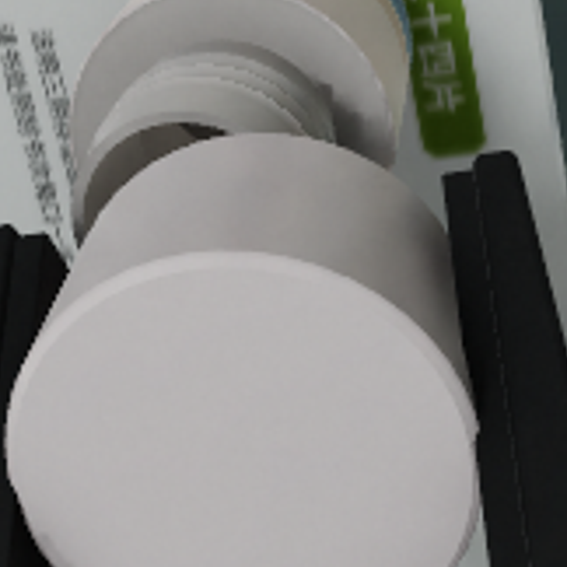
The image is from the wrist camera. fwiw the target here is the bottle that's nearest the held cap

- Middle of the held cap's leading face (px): [270, 317]
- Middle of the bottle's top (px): [189, 225]
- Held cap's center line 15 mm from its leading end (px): [254, 398]
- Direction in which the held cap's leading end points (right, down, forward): [0.10, -0.32, 0.94]
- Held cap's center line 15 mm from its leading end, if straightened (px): [246, 399]
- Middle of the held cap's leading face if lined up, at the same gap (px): [173, 260]
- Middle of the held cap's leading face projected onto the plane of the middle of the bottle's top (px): [281, 280]
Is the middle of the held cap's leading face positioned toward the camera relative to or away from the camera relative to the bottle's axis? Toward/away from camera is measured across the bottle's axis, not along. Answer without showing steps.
Away
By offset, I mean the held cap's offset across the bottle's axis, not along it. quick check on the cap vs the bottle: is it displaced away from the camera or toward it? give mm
away from the camera, 2.2 mm
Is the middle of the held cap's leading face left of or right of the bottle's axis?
Right
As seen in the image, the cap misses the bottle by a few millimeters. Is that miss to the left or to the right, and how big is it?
To the right, 11.1 mm
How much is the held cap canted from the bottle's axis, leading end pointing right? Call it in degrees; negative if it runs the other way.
-2.6
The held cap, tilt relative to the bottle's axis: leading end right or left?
Left
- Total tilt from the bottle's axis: 2.9 degrees
